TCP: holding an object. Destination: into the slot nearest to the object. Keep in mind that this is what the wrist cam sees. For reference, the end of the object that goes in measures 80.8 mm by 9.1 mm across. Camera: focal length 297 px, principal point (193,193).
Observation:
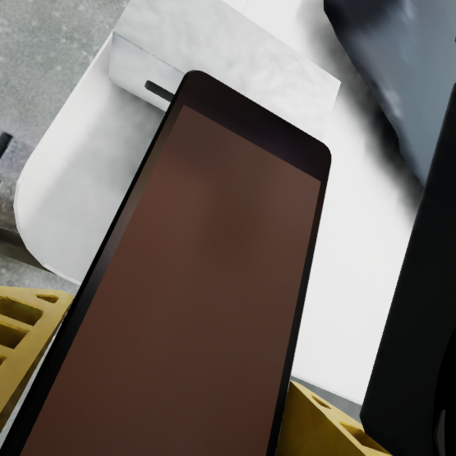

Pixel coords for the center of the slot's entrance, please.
(210,119)
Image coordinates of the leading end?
(262,112)
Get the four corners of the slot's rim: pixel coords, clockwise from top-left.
(146,78), (273,150), (263,154), (143,87)
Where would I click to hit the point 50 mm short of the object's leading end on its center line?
(233,204)
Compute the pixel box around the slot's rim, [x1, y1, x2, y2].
[143, 78, 273, 154]
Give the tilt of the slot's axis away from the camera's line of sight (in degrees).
63°
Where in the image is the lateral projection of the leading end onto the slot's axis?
(209,122)
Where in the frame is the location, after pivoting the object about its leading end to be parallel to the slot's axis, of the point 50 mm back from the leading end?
(225,208)
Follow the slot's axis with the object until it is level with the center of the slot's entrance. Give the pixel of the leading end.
(263,109)
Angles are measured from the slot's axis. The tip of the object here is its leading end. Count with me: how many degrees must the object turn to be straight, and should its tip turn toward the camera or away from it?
10 degrees, toward the camera.
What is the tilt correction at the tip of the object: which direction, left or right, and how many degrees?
Right, 2°
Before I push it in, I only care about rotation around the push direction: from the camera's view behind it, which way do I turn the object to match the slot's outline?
Clockwise
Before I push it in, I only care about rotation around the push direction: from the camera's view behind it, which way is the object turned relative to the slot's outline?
Counterclockwise
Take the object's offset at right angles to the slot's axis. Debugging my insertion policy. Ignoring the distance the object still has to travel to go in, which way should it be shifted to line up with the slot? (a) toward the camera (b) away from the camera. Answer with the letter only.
b
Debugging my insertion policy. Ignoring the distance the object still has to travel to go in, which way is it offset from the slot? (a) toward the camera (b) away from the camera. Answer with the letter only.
a
